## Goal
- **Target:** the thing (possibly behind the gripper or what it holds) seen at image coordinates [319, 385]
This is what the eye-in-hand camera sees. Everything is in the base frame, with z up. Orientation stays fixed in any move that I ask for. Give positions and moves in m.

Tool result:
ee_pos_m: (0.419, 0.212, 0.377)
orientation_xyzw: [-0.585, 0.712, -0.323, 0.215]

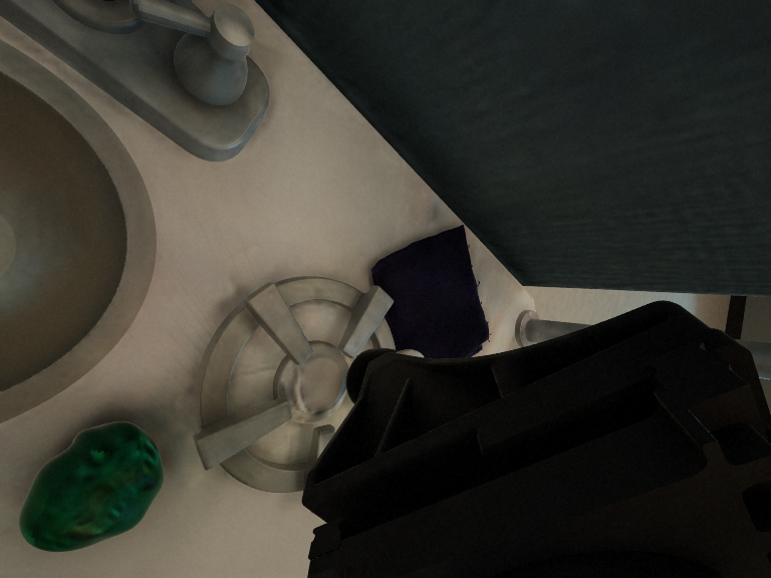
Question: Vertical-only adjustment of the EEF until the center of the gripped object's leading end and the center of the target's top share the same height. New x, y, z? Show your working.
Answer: Now at (0.419, 0.212, 0.377)
Move by (0.000, 0.000, -0.043)
x: 0.419 + 0.000 = 0.419
y: 0.212 + 0.000 = 0.212
z: 0.377 - 0.043 = 0.334
So: (0.419, 0.212, 0.334)
